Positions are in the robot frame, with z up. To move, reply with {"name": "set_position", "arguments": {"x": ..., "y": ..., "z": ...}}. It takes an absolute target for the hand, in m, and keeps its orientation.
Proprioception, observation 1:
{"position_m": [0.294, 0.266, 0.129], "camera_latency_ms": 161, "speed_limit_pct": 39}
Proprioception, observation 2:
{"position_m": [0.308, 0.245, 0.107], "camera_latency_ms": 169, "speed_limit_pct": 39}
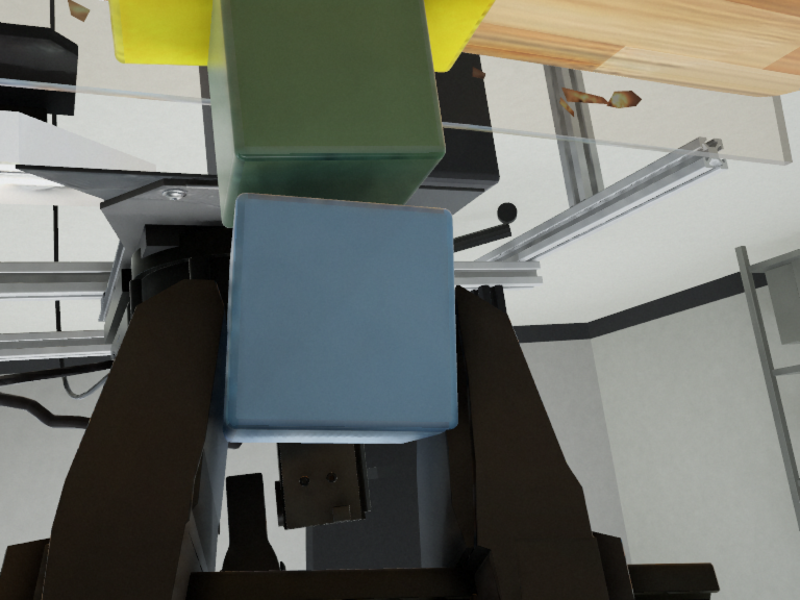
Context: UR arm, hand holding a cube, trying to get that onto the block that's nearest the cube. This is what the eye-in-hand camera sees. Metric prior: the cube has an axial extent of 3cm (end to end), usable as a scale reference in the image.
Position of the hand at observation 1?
[0.294, 0.266, 0.129]
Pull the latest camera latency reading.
169 ms
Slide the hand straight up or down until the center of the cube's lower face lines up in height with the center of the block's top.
{"name": "set_position", "arguments": {"x": 0.308, "y": 0.245, "z": 0.101}}
